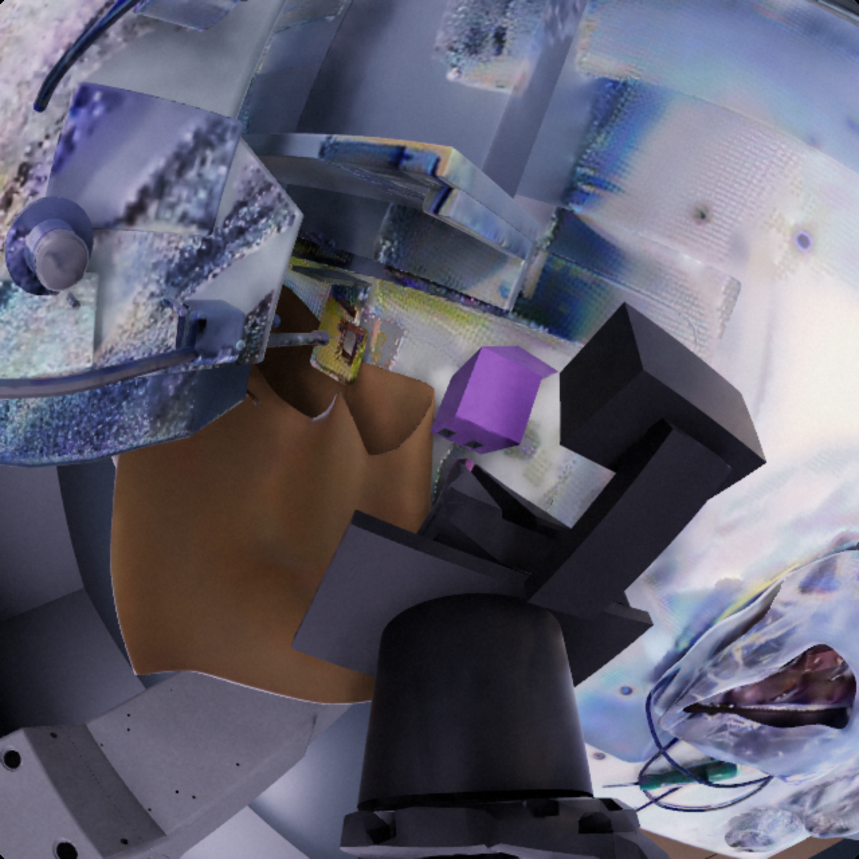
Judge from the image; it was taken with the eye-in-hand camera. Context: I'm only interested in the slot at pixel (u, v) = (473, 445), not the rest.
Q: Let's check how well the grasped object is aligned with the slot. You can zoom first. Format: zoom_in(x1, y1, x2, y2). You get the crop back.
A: zoom_in(400, 400, 540, 540)
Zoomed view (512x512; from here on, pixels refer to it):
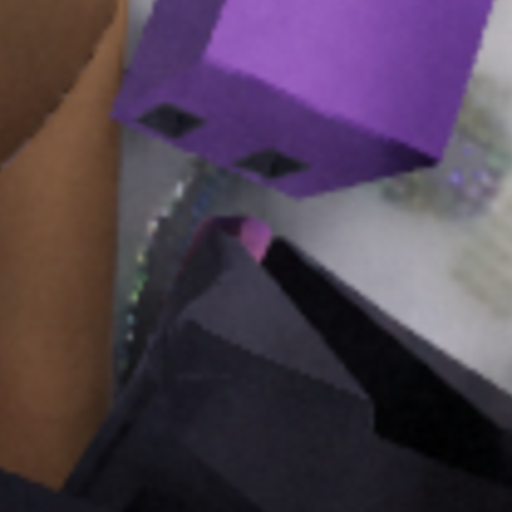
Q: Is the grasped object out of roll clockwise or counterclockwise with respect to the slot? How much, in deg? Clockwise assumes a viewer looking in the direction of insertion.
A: clockwise, 8.4 degrees
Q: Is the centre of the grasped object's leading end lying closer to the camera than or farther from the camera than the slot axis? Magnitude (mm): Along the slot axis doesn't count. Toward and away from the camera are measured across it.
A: Unclear from this view: somewhere between 11.0 mm closer and 3.0 mm farther. A closer look or another angle would help.
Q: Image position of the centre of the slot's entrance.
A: (269, 165)
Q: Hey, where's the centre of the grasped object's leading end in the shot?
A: (236, 221)
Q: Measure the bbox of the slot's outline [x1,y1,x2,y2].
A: [234, 150, 306, 178]
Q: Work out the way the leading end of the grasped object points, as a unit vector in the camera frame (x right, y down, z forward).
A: [0.36, -0.91, 0.21]
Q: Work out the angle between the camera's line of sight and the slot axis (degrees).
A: 77.8 degrees
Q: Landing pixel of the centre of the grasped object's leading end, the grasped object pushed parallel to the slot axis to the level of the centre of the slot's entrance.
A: (263, 149)
